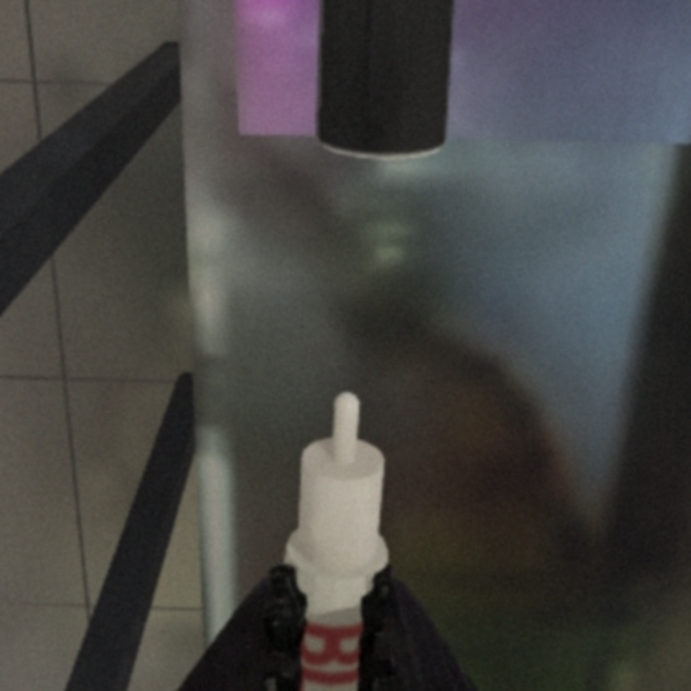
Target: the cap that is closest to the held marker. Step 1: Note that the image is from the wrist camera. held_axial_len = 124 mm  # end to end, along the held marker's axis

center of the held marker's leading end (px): [347, 393]
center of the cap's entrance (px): [380, 142]
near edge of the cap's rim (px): [380, 157]
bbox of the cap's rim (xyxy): [326, 129, 435, 157]
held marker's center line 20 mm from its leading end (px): [335, 579]
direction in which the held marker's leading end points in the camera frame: [0.06, -0.92, -0.39]
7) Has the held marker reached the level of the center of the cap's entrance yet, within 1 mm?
no
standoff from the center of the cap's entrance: 0.022 m
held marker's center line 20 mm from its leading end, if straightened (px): [342, 574]
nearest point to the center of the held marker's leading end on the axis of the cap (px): [370, 384]
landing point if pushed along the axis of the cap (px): [355, 147]
